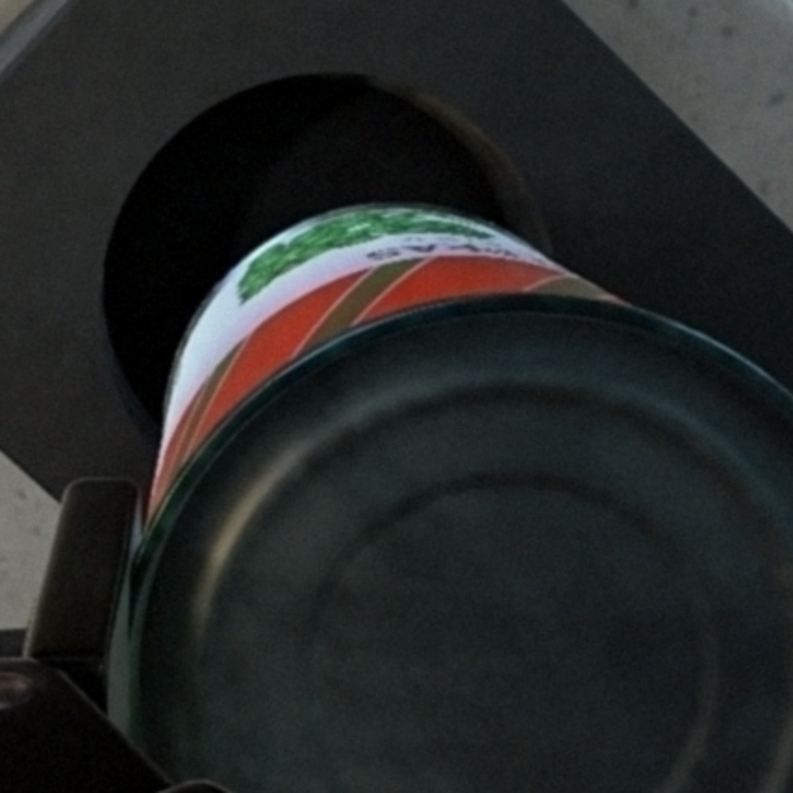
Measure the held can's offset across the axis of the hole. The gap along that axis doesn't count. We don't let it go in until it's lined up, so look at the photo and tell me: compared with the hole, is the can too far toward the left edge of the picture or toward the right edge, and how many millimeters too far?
Toward the right edge, 7.9 mm
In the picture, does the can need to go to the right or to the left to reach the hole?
It needs to go to the left.
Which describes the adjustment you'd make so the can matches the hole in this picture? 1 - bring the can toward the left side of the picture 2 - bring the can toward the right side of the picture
1
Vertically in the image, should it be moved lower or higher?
Higher
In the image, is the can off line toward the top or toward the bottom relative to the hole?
Toward the bottom
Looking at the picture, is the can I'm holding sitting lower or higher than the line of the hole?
lower
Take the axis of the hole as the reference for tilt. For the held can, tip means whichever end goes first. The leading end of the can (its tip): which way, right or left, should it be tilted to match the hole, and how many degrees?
Left, 4°
